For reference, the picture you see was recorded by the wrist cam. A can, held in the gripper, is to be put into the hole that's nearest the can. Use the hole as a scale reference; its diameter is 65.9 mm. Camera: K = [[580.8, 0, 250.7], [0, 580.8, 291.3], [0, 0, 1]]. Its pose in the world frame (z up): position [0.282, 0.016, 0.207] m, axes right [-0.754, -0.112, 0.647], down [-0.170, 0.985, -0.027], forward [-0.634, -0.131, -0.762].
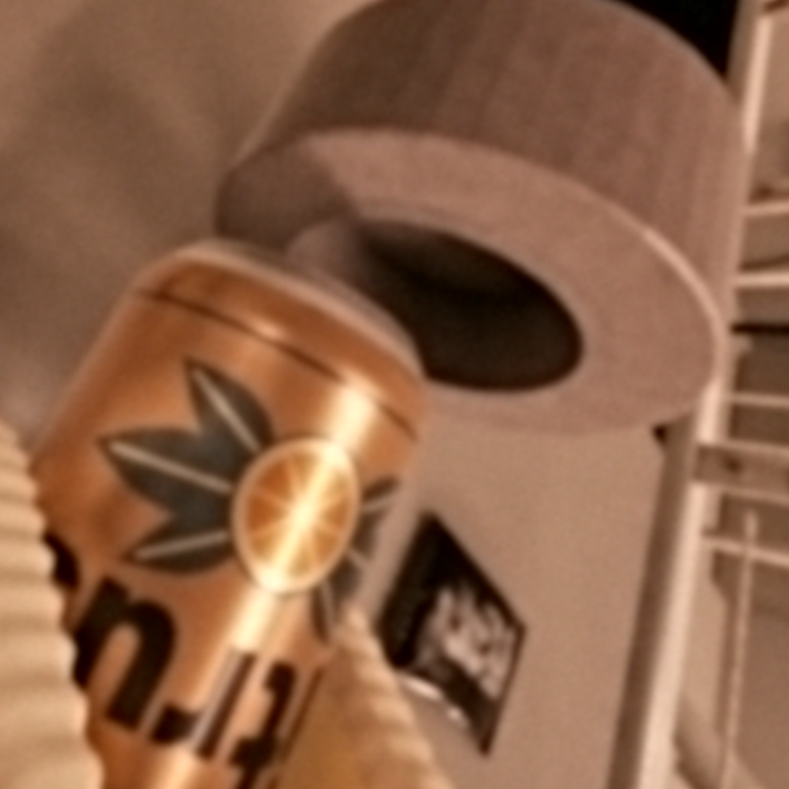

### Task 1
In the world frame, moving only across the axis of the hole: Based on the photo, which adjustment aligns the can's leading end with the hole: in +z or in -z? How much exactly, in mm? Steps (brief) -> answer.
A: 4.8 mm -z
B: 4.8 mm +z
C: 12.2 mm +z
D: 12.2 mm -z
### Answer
Move right ≈ 24.5 mm, along [-0.63, 0.33, 0.71]
Move away from the camera ≈ 7.3 mm, along [-0.63, 0.33, -0.71]
z: 24.5 × 0.71 + 7.3 × -0.71 = 12.2 mm
So: C

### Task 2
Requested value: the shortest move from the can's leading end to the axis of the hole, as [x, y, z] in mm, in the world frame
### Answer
[-19.9, 10.4, 12.1]

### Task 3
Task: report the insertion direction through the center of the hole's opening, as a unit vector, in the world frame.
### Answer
[-0.46, -0.89, 0.00]

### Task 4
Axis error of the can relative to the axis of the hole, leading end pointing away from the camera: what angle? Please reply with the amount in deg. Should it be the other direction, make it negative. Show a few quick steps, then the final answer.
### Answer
If it were straight, the can would be seen about 65° from end-on
It's seen about 74° from end-on
Its back end leans 74 - 65 = 9° away from the camera, so its leading end points towards the camera
So: -9

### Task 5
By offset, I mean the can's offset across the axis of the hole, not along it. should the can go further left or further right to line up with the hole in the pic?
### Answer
further right

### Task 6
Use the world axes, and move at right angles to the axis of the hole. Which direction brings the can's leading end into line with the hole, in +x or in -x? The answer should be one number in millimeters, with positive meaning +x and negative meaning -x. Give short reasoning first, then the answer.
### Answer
Move right ≈ 24.5 mm, along [-0.63, 0.33, 0.71]
Move away from the camera ≈ 7.3 mm, along [-0.63, 0.33, -0.71]
x: 24.5 × -0.63 + 7.3 × -0.63 = -20.0 mm
So: -20.0

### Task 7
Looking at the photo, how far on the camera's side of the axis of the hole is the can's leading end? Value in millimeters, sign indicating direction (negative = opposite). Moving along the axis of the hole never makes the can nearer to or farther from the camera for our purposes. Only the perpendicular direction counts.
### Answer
7.3

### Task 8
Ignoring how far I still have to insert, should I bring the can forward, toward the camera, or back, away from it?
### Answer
I should bring it back.
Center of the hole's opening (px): (419, 317)
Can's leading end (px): (299, 308)
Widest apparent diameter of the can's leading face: 257 px
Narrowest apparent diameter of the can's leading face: 73 px
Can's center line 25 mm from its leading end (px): (245, 415)
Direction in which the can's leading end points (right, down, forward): [0.46, -0.85, 0.27]

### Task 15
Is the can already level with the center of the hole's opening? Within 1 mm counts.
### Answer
No
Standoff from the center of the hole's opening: 14.1 mm
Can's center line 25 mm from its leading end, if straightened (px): (245, 411)
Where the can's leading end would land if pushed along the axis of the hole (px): (325, 257)
